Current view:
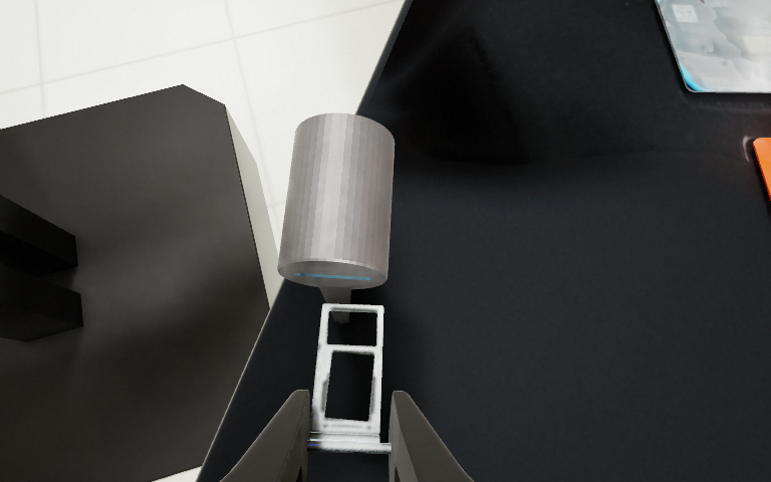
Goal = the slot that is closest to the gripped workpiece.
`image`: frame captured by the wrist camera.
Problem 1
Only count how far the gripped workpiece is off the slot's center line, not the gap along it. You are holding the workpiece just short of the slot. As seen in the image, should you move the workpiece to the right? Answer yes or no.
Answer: No
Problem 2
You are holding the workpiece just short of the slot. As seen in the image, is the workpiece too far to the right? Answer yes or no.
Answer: Yes
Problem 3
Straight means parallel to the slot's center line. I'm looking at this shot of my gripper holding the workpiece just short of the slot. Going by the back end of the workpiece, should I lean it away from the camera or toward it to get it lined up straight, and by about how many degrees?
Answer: Away from the camera, 8°
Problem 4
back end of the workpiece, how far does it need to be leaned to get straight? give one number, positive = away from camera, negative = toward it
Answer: +8°
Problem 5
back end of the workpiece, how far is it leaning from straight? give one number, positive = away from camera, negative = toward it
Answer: -8°
